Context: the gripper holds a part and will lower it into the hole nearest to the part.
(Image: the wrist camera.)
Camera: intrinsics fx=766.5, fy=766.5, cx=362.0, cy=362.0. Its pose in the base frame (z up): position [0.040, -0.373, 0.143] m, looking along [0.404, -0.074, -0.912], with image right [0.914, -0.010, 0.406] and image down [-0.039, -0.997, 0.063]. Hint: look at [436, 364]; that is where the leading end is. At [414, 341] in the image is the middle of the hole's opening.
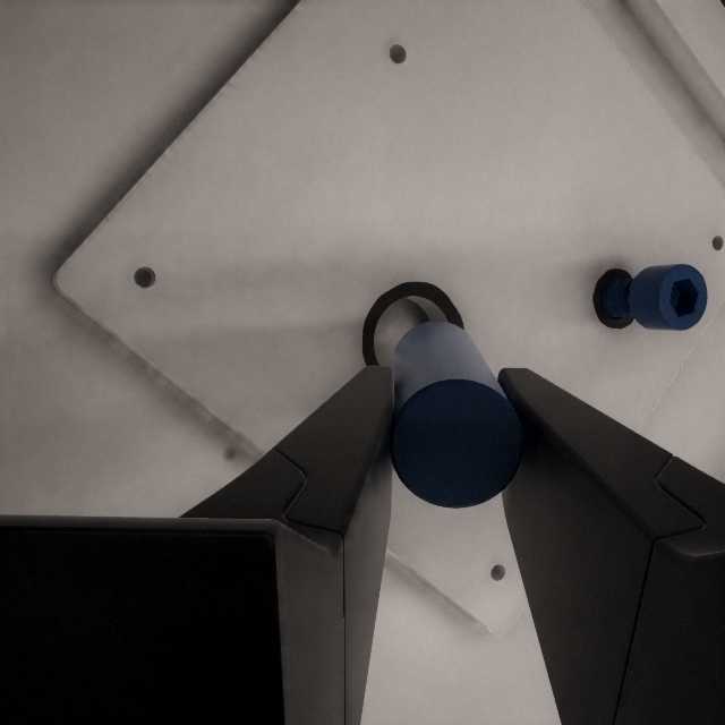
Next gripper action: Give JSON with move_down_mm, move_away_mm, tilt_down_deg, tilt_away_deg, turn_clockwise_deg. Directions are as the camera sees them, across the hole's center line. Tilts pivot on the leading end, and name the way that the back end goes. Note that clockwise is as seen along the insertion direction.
{"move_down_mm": -3.8, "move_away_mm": -1.5, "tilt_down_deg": -10, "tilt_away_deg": 26, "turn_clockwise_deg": 0}

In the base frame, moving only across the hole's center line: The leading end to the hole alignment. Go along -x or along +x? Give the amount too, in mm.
1.0 mm -x

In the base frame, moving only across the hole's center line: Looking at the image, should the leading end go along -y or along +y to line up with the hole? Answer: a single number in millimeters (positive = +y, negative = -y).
4.0

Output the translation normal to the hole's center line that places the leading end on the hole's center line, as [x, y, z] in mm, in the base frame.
[-1.0, 4.0, 0.0]

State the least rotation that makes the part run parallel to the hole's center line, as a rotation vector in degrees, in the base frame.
[-7, 27, 0]

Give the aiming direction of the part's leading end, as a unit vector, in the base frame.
[0.45, 0.11, -0.89]

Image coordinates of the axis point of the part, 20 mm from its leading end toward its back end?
[442, 388]

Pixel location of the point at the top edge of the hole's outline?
[419, 295]

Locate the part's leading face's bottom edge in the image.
[430, 406]

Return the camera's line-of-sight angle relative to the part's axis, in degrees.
11

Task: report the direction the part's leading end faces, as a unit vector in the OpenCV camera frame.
[0.05, -0.19, 0.98]

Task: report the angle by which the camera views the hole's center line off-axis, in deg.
28

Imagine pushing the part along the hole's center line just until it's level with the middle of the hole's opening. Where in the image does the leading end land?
[419, 362]
